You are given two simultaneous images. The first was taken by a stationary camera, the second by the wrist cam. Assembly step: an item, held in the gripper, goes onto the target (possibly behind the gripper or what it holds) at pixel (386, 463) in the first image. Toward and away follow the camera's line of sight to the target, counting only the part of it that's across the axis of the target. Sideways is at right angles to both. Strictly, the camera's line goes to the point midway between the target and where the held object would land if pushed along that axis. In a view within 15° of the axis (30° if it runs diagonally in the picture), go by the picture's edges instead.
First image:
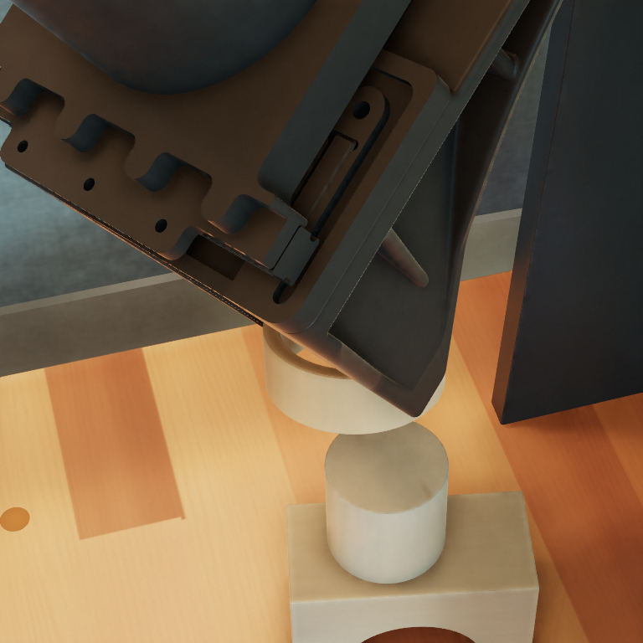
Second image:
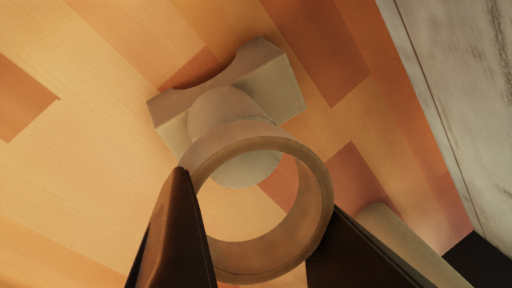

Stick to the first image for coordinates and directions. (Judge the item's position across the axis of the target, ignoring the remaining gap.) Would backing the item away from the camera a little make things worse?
Yes

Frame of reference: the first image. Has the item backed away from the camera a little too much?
Yes

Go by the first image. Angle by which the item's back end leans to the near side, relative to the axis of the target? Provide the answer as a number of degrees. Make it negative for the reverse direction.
-12

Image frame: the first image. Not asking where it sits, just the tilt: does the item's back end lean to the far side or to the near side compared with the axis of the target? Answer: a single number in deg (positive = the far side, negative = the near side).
12

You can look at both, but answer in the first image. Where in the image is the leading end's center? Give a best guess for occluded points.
(355, 379)

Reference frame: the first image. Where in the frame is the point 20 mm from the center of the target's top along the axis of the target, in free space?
(386, 407)

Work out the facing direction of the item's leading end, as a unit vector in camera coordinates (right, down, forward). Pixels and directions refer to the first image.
[0.02, 0.82, 0.57]

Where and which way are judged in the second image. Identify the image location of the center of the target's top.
(246, 154)

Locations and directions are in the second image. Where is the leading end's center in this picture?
(243, 189)

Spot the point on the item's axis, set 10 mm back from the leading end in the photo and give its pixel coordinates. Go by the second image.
(253, 205)

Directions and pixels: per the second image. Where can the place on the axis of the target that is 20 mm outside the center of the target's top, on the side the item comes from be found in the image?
(269, 187)

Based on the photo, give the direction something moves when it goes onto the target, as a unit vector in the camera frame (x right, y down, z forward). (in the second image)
[-0.36, -0.47, 0.80]

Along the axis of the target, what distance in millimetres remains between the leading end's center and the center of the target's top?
22.3 mm

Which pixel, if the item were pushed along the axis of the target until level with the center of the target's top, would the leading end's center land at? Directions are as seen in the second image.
(220, 150)

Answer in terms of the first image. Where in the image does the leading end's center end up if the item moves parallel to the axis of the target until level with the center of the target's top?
(356, 442)
